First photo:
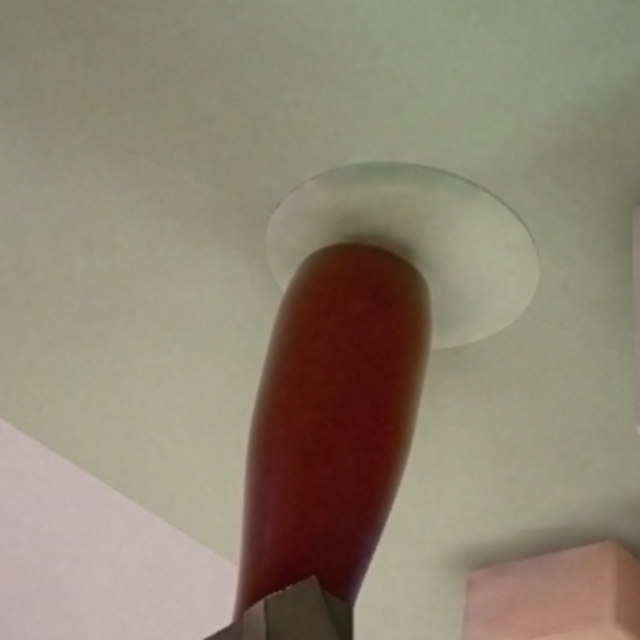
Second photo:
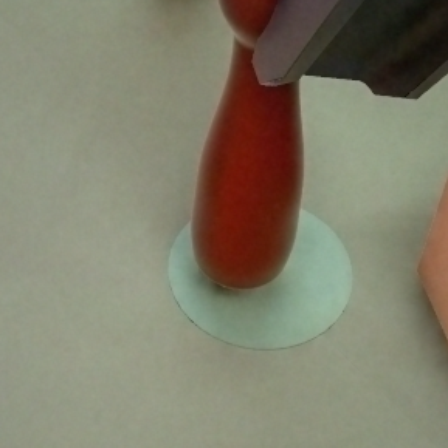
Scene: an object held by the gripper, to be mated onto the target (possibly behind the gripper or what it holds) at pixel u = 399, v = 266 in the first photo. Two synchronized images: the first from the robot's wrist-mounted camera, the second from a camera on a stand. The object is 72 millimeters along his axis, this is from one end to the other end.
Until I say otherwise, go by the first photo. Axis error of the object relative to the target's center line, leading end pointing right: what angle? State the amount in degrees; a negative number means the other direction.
+1
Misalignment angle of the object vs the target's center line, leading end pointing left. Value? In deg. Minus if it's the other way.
-1
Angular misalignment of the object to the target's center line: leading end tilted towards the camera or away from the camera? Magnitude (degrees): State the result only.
away, 1°
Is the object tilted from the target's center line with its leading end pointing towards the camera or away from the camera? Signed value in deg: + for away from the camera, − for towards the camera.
+1
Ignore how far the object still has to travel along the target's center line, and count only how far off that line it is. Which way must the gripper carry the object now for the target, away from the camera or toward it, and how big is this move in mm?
Toward the camera, 1 mm.
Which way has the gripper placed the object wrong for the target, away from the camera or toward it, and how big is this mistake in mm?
Away from the camera, 1 mm.
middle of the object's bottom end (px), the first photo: (363, 287)
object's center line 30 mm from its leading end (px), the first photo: (317, 495)
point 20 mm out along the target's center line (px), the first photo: (377, 398)
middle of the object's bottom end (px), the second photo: (240, 254)
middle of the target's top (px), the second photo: (261, 269)
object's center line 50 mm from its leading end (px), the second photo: (267, 48)
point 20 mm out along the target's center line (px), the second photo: (272, 200)
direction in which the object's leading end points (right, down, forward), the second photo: [-0.13, 0.70, 0.71]
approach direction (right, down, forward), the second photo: [-0.13, 0.67, 0.73]
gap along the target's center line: 3 mm
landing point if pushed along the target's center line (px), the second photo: (238, 264)
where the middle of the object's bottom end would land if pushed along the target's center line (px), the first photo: (366, 268)
